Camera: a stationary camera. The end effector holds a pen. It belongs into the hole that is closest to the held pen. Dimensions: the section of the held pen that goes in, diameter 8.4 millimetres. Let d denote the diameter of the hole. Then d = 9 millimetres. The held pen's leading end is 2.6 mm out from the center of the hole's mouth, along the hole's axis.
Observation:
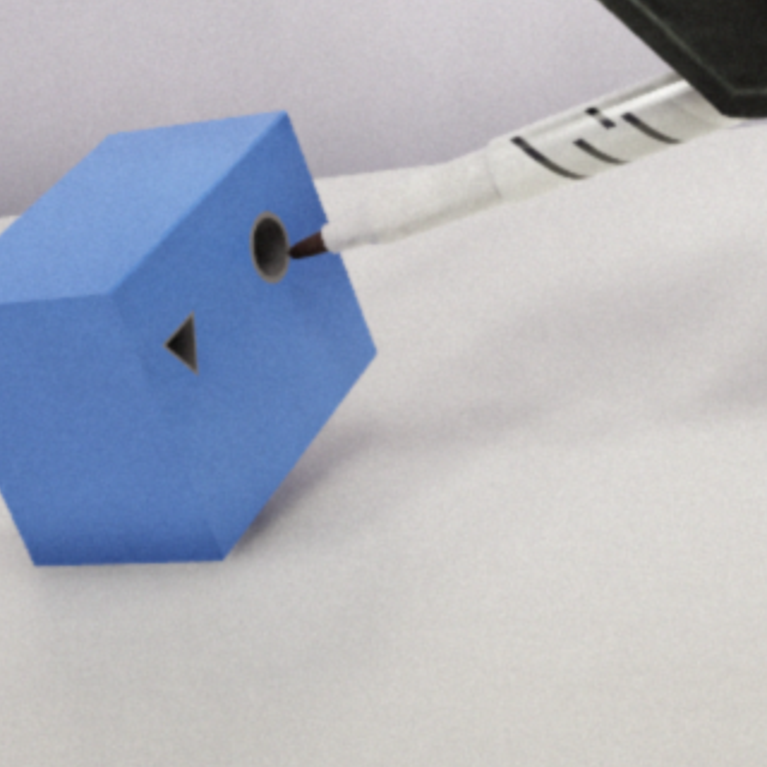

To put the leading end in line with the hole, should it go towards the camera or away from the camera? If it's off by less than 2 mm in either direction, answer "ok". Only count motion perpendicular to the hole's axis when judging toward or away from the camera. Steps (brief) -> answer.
Leading end at [289, 254], hole at [270, 247]
Gap along the axis ≈ 2.6 mm
Pushed straight in, it lands at [275, 256]
Its miss has a component of 3.9 px away from the camera
Scale that way ≈ 3.66 px/mm
Offset = 3.9 / 3.66 = 1.1 mm
Final answer: ok
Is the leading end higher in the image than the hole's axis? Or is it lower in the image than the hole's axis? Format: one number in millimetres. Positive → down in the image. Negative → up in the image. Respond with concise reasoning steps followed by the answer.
Leading end at [289, 254], hole at [270, 247]
Gap along the axis ≈ 2.6 mm
Pushed straight in, it lands at [275, 256]
Its miss has a component of 9.0 px down in the image
Scale that way ≈ 6.68 px/mm
Offset = 9.0 / 6.68 = 1.3 mm
Final answer: 1.3
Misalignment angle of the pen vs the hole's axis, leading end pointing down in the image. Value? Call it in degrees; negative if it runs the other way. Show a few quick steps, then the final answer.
Leading end at [289, 254]
50 mm back along its center line: [589, 140]
If it were straight, that would be at [592, 223]
The difference has a component of 84.1 px up in the image
At about 7.12 px/mm, that's 84.1 / 7.12 = 11.8 mm
Its back end leans asin(11.8 / 50) = 14° that way, so its leading end points down in the image
Final answer: 14
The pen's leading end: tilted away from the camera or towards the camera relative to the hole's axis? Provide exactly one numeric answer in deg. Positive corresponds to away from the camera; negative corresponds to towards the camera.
-7
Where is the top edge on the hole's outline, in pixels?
[267, 217]
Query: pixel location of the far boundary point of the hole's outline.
[286, 245]
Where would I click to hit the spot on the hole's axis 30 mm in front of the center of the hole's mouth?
[446, 229]
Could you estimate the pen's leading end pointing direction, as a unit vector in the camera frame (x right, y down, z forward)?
[-0.88, 0.33, 0.33]
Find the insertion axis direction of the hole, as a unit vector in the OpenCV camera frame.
[-0.89, 0.10, 0.45]
